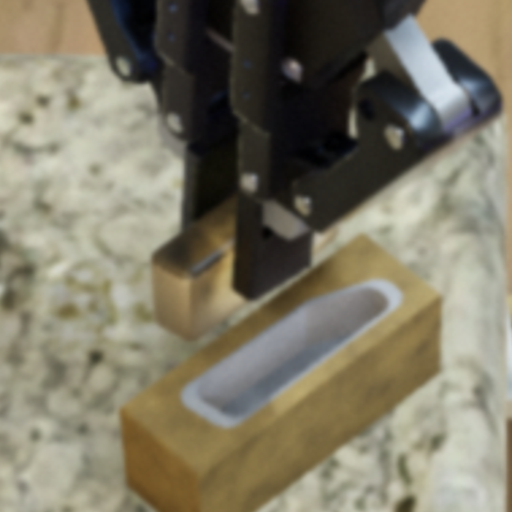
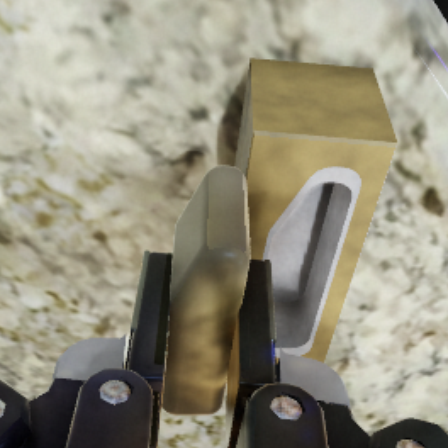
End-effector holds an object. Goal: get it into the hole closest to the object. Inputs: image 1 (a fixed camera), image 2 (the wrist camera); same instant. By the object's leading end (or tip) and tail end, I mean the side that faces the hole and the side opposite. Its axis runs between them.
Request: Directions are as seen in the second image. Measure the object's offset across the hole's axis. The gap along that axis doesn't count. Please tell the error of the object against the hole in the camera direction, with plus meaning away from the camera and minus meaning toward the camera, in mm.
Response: -8.9 mm
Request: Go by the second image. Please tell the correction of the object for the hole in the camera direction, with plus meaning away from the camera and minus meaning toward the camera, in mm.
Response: +8.9 mm
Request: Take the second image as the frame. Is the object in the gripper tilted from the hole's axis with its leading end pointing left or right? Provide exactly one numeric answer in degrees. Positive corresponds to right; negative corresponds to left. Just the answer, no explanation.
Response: 0
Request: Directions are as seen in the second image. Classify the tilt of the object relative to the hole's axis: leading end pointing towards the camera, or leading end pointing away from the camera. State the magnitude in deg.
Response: 1° towards
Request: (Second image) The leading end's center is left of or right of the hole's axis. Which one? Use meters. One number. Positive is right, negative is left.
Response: -0.0216
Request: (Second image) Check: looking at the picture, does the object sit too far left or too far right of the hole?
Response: Too far left
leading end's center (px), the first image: (247, 278)
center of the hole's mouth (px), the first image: (292, 345)
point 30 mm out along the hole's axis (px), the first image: (290, 268)
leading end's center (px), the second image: (201, 255)
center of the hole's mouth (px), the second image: (294, 274)
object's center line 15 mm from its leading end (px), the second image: (198, 303)
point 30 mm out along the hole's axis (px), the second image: (304, 378)
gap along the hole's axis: 0.0019 m
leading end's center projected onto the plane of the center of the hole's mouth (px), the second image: (201, 249)
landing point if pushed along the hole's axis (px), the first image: (247, 283)
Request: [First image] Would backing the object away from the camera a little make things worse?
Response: Yes
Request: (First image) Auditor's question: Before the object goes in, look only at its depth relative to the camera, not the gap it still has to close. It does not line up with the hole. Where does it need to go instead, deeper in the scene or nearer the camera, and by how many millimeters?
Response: Nearer the camera, 20.8 mm
